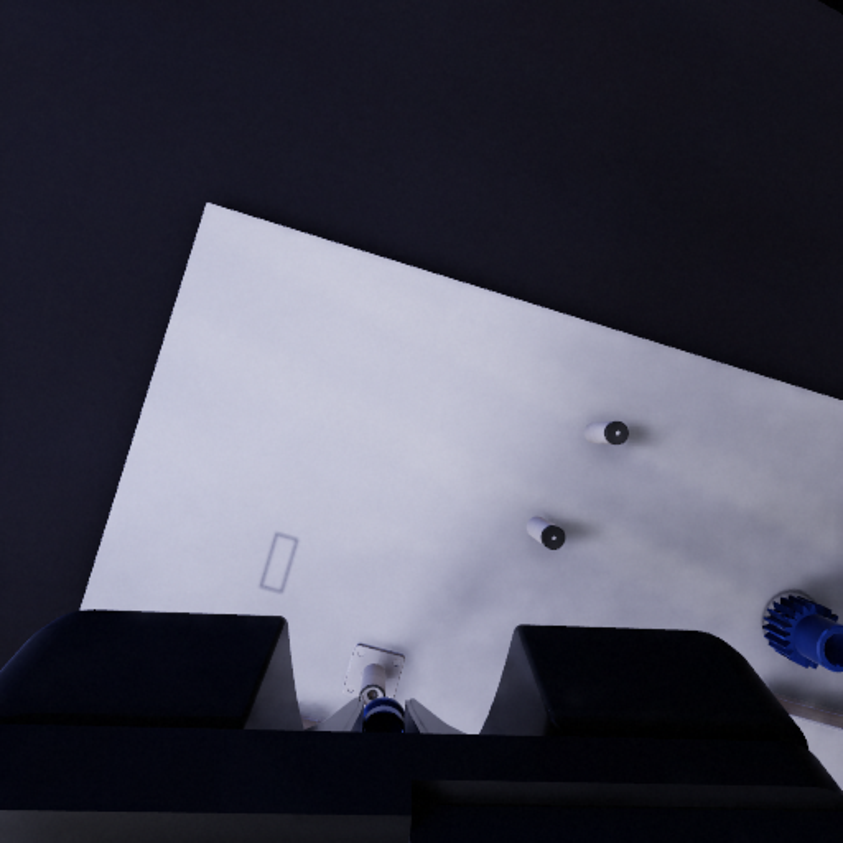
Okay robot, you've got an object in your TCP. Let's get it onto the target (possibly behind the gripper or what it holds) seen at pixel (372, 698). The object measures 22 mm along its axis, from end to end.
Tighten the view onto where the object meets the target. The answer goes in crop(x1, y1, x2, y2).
crop(300, 620, 470, 790)
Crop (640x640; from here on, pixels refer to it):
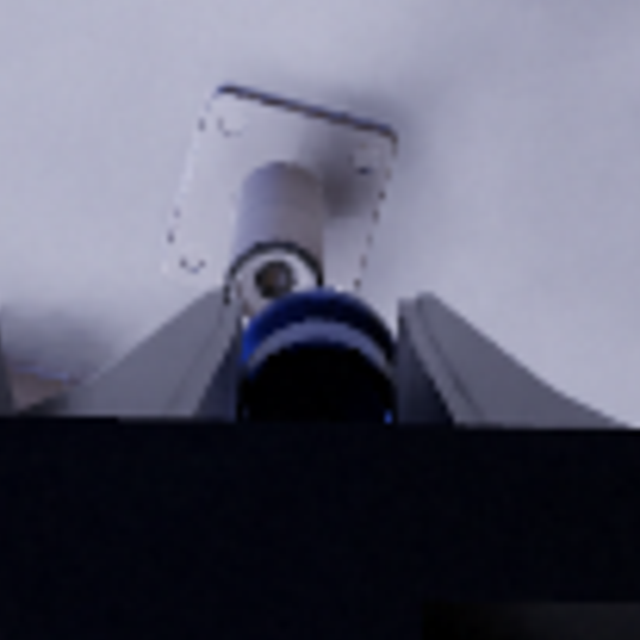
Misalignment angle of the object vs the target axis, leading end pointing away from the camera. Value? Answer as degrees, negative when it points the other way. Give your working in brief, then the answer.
If it were straight, the object would be seen about 29° from end-on
It's seen about 13° from end-on
Its rear end leans 29 - 13 = 16° towards the camera, so its leading end points away from the camera
Final answer: +16
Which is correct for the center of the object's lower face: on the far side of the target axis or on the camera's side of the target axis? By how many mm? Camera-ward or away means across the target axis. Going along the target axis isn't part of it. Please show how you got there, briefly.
Leading end at (315, 387), target at (274, 294)
Gap along the axis ≈ 12.9 mm
Pushed straight on, it lands at (317, 299)
Its miss has a component of 4.7 px away from the camera
Scale that way ≈ 12.12 px/mm
Offset = 4.7 / 12.12 = 0.4 mm
Final answer: 0.4 mm to the far side
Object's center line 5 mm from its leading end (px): (315, 404)
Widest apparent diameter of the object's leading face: 205 px
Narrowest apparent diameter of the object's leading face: 180 px
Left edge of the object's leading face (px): (224, 386)
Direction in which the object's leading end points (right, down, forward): [-0.07, 0.29, 0.95]
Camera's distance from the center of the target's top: 18.5 cm
